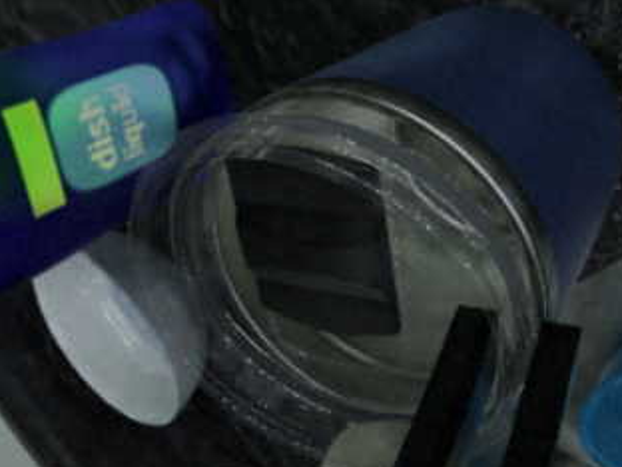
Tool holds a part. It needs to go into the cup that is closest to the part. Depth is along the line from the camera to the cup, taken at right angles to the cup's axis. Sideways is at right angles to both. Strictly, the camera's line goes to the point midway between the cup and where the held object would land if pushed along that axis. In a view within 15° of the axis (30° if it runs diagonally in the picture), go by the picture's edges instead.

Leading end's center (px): [341, 281]
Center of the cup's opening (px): [352, 278]
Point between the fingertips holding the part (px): [518, 346]
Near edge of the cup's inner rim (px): [465, 167]
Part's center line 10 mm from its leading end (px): [320, 311]
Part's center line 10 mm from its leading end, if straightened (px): [315, 306]
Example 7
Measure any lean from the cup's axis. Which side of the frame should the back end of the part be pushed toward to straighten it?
Left
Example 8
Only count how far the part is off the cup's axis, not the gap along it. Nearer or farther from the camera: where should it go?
farther
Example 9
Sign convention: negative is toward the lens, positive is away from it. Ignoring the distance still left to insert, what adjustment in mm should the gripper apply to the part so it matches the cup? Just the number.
3.9
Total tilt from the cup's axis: 8 deg
